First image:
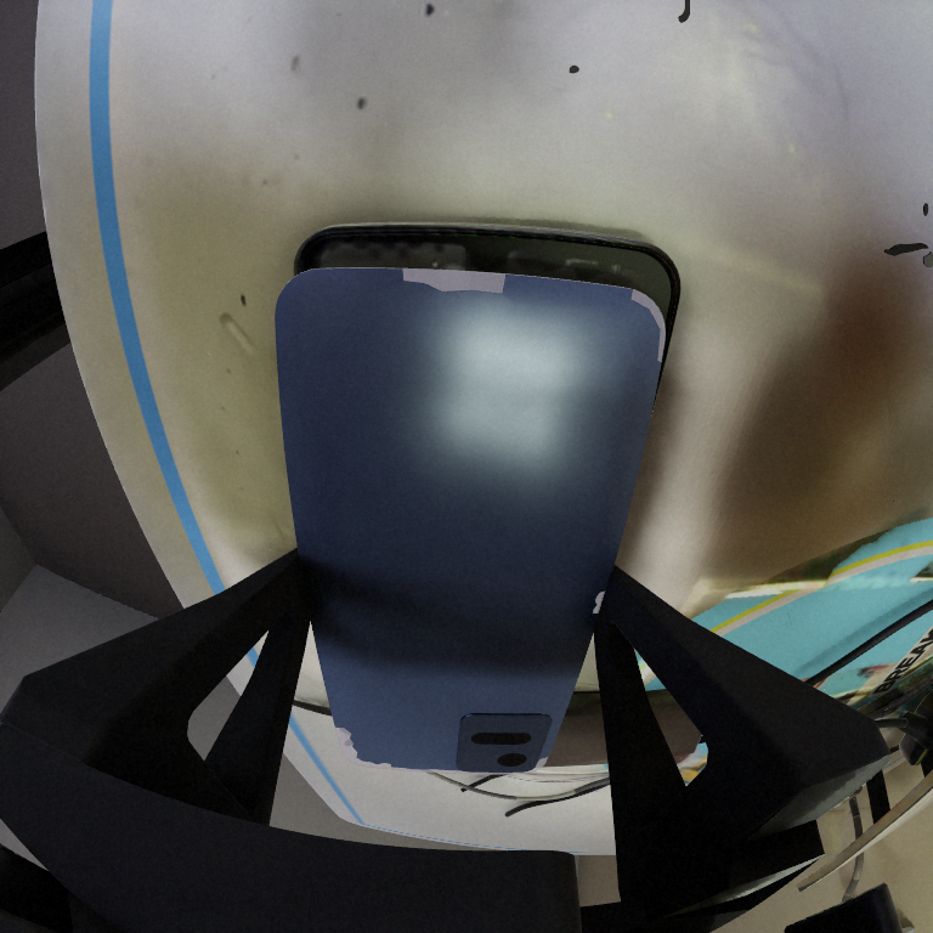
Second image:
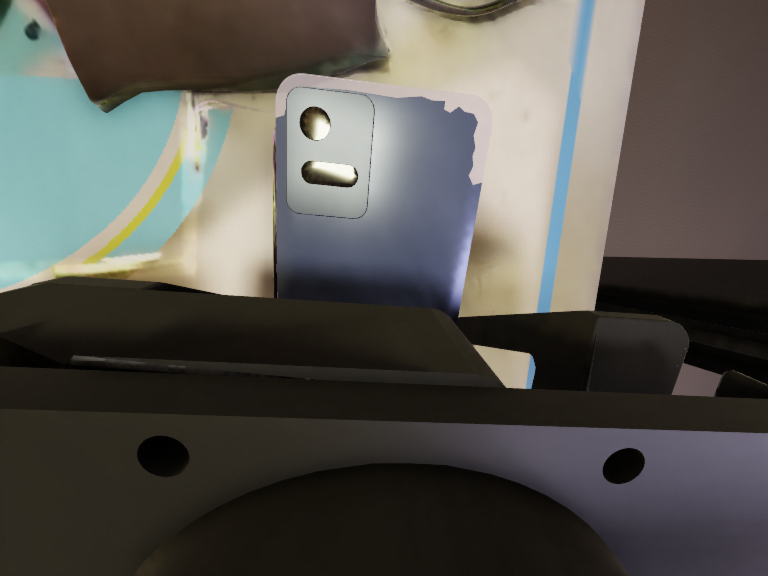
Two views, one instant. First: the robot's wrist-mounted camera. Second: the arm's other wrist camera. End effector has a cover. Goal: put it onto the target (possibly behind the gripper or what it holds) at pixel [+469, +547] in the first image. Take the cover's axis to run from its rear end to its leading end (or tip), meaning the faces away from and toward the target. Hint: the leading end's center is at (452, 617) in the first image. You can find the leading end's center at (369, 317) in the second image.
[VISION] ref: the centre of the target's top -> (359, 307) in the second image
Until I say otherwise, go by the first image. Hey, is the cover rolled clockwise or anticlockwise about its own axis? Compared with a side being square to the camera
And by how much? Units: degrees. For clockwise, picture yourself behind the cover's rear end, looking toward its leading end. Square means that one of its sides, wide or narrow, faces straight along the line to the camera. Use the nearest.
Clockwise, 1°

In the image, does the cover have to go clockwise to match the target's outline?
No.

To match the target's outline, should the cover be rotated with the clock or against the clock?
against

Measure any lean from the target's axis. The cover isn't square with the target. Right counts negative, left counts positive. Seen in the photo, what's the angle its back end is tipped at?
-7°

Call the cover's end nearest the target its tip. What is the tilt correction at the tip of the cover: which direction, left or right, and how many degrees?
Right, 7°

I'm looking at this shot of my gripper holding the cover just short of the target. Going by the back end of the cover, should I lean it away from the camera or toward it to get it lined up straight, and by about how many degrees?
Away from the camera, 12°

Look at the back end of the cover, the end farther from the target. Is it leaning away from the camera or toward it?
Toward it
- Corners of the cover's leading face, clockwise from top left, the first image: (275, 269), (670, 294), (543, 766), (344, 757)
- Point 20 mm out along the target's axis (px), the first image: (458, 605)
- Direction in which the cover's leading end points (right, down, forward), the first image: [0.00, -0.44, 0.90]
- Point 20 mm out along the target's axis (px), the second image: (365, 316)
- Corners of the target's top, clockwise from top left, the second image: (271, 111), (448, 133), (429, 462), (272, 478)
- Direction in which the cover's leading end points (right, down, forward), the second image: [-0.05, -0.30, 0.95]
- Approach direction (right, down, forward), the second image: [-0.20, -0.12, 0.97]
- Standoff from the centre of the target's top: 23.6 mm
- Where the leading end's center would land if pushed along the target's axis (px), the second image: (361, 306)
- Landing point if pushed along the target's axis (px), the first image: (466, 548)
